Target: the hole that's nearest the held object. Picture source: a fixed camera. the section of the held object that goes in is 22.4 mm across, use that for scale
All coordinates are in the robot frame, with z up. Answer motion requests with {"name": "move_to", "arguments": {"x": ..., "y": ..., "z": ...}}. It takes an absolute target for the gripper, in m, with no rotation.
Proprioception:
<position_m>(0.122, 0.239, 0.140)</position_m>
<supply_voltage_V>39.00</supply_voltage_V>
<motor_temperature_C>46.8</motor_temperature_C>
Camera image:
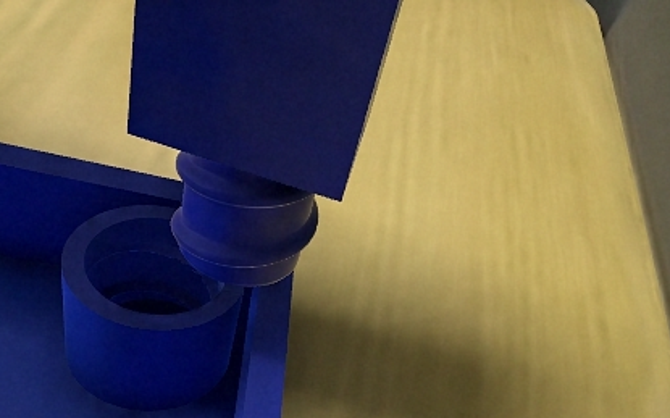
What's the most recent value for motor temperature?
46.8 C

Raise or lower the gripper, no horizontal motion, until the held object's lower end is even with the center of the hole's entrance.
{"name": "move_to", "arguments": {"x": 0.122, "y": 0.239, "z": 0.127}}

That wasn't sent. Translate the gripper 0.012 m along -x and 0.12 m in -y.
{"name": "move_to", "arguments": {"x": 0.110, "y": 0.119, "z": 0.140}}
